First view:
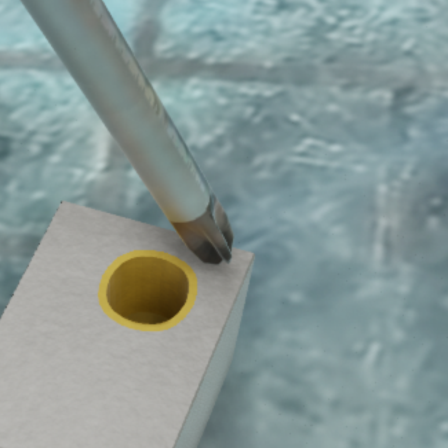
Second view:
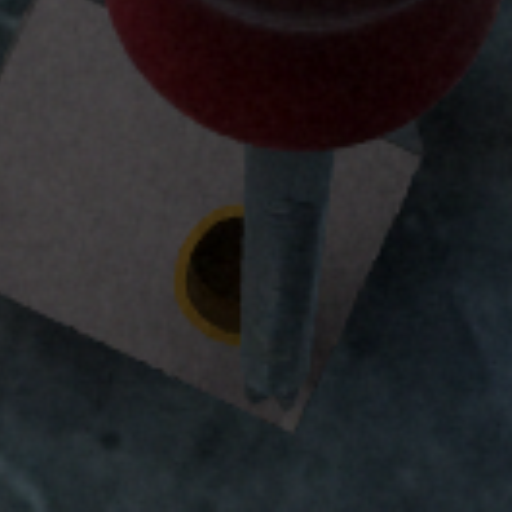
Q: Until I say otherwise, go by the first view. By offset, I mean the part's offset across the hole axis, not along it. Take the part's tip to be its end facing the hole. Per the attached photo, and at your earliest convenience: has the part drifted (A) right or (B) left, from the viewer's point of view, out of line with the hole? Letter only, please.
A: A
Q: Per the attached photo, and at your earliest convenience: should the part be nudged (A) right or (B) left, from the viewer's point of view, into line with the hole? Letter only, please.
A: B
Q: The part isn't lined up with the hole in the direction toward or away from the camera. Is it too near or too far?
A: Too far
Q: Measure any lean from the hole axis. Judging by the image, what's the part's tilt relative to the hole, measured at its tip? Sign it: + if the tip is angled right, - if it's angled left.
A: 23°
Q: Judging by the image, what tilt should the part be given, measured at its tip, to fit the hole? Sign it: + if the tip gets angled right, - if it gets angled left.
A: -23°
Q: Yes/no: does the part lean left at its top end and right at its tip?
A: yes
